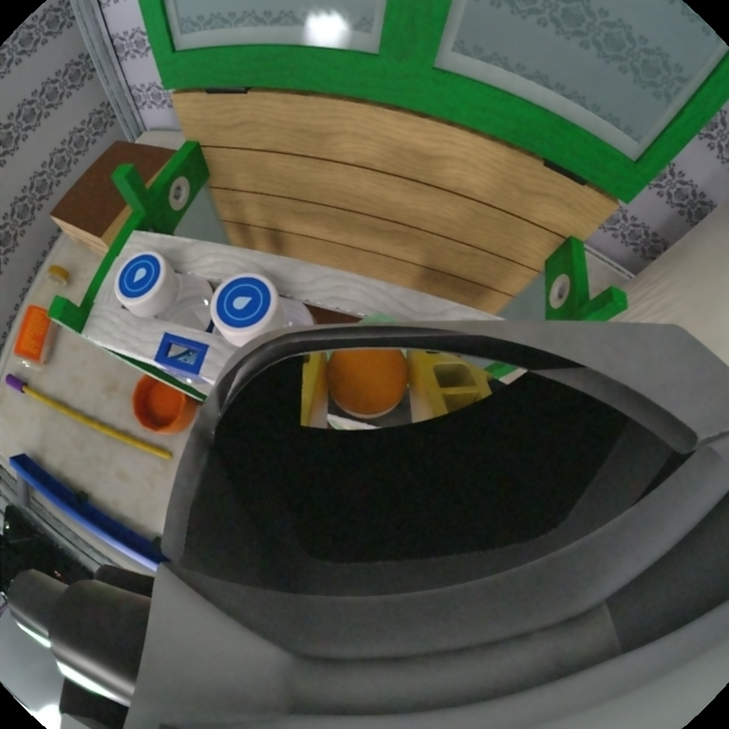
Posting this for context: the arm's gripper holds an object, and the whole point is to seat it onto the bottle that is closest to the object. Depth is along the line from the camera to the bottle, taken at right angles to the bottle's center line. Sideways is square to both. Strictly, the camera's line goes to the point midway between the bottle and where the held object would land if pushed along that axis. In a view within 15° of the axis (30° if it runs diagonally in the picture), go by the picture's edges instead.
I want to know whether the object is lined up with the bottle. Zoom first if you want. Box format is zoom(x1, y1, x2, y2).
zoom(230, 260, 450, 480)
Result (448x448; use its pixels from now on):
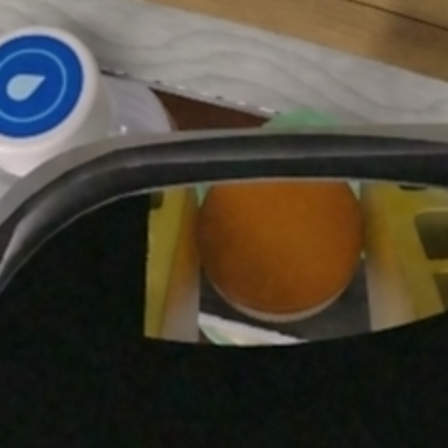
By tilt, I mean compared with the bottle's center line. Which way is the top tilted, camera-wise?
Toward the camera.
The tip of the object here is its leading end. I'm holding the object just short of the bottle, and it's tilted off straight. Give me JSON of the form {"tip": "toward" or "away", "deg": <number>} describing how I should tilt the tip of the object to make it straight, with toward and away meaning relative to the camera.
{"tip": "toward", "deg": 4}
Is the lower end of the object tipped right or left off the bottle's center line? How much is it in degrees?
right, 4 degrees
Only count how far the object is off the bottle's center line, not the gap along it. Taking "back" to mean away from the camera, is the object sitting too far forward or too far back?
too far forward
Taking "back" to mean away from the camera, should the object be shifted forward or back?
back
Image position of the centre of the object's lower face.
(279, 242)
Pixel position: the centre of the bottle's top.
(307, 166)
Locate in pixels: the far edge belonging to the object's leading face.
(311, 172)
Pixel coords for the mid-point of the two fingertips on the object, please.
(277, 179)
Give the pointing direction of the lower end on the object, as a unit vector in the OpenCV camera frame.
[0.00, 0.23, 0.97]
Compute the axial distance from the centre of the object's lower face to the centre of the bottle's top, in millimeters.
3.4 mm
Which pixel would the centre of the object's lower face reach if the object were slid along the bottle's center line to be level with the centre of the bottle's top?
(277, 246)
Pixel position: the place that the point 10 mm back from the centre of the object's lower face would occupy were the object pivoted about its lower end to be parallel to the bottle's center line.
(286, 229)
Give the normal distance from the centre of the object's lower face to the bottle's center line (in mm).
17.8 mm
